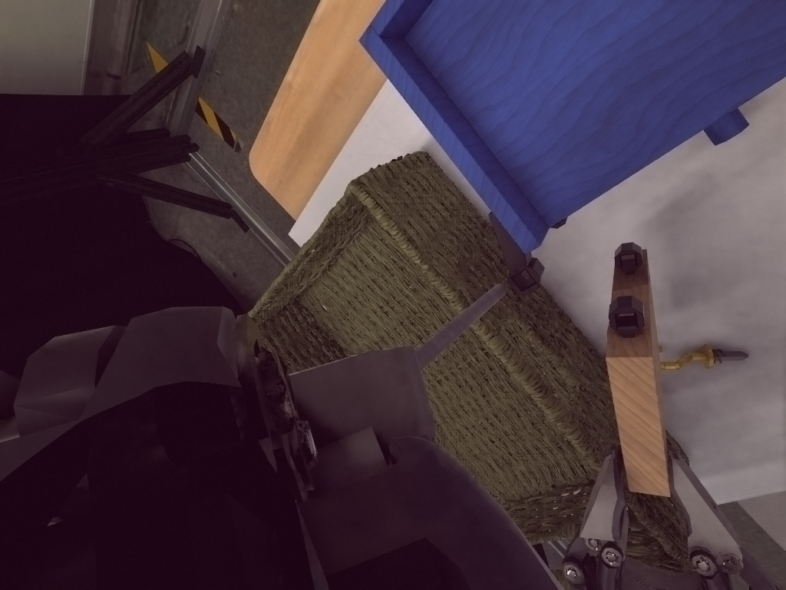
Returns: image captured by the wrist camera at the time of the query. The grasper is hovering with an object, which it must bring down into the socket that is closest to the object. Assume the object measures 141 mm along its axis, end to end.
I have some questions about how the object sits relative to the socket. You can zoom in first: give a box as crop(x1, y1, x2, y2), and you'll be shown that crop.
crop(460, 220, 560, 320)
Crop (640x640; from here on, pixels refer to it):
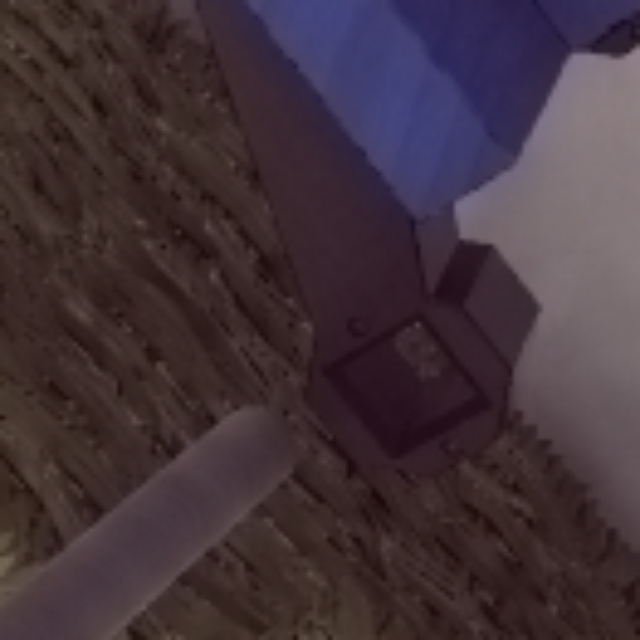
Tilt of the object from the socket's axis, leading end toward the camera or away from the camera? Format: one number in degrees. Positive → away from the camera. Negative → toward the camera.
+5
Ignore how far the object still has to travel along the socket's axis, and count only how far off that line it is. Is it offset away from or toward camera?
Away
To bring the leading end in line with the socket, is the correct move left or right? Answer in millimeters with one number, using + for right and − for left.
+6.7
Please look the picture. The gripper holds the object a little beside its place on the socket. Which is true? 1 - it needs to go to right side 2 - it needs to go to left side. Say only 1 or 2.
1
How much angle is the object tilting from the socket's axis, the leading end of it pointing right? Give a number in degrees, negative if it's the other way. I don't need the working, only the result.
+8
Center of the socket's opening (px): (406, 387)
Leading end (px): (275, 430)
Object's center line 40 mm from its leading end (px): (53, 622)
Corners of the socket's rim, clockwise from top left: (331, 370), (419, 319), (483, 403), (394, 452)
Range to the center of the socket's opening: 19.8 cm
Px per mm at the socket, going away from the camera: 12.5
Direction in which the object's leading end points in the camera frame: [0.55, -0.31, 0.78]
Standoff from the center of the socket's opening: 3.2 mm
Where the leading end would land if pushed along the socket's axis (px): (286, 412)
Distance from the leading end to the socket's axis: 9.1 mm
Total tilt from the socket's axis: 10°
